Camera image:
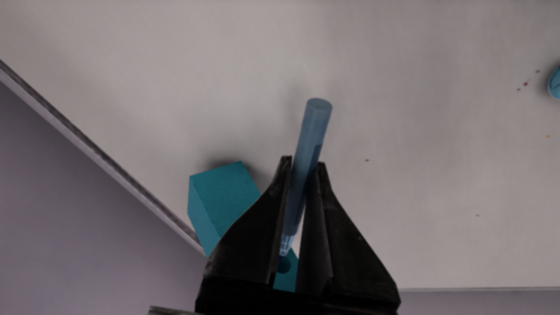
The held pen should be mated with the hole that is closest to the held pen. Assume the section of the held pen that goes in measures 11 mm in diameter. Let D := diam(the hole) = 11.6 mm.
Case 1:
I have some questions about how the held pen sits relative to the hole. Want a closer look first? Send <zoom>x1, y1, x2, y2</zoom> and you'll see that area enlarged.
<zoom>240, 200, 340, 300</zoom>
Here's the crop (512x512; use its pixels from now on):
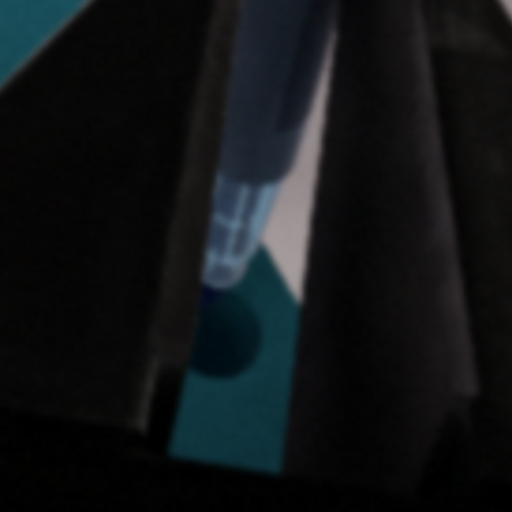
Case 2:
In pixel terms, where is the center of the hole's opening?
(216, 331)
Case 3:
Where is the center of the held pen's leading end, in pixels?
(209, 300)
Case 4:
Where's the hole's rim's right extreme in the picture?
(261, 336)
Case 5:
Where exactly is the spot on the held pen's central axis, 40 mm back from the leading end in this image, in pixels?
(268, 64)
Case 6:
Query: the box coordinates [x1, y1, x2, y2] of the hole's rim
[169, 285, 261, 379]
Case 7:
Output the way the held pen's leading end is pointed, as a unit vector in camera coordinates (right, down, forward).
[-0.16, 0.80, 0.58]
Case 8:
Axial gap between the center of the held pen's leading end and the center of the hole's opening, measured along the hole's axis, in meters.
0.007 m
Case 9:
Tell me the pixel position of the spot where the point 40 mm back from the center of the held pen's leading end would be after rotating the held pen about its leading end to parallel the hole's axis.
(304, 152)
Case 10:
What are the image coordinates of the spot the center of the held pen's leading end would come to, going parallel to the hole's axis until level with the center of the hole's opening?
(195, 322)
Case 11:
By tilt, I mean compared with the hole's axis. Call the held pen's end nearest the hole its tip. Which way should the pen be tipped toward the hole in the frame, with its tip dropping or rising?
rising
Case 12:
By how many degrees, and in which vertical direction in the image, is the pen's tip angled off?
15.4° down
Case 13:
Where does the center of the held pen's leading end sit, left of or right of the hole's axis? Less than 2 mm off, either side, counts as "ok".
Left
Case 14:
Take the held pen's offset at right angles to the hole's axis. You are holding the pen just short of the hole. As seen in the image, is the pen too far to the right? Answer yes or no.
No
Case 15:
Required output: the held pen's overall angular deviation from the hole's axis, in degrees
16.0°
